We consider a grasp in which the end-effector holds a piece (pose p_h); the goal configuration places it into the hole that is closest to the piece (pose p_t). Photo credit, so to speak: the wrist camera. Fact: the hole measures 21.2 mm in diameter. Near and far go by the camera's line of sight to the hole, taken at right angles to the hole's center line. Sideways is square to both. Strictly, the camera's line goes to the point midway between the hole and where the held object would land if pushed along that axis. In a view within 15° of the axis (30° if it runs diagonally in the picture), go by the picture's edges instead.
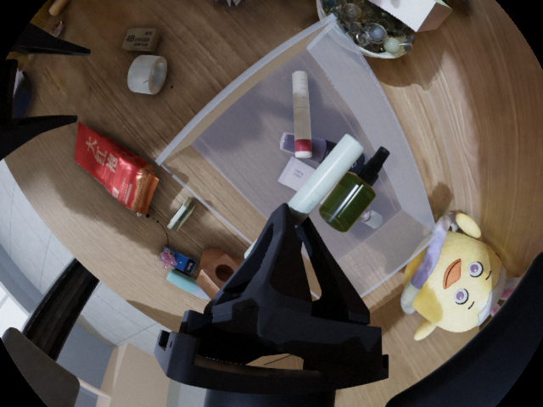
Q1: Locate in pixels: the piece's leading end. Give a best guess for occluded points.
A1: [253, 259]
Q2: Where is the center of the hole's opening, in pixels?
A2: [225, 273]
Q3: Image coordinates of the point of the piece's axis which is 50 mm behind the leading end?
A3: [293, 215]
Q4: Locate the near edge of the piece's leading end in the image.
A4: [249, 265]
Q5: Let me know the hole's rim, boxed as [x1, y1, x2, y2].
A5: [215, 264, 234, 282]
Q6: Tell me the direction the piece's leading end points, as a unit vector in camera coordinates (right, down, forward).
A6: [-0.56, 0.71, 0.42]
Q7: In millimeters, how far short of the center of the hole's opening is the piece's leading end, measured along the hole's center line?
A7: 61 mm
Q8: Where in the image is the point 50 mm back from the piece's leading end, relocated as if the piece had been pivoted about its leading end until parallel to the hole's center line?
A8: [287, 216]
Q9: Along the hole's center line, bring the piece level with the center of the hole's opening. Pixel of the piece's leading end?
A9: [227, 291]
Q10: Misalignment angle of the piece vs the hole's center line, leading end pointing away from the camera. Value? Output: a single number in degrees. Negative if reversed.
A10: -7
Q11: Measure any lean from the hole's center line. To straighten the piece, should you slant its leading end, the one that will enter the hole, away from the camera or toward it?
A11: away
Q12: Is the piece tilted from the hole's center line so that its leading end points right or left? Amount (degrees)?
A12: left, 4°
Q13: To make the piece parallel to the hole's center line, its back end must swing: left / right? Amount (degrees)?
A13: left, 4°
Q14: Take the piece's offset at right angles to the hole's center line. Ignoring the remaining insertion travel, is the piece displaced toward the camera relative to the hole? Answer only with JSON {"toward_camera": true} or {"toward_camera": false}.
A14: {"toward_camera": true}
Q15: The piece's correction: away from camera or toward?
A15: Away from the camera.
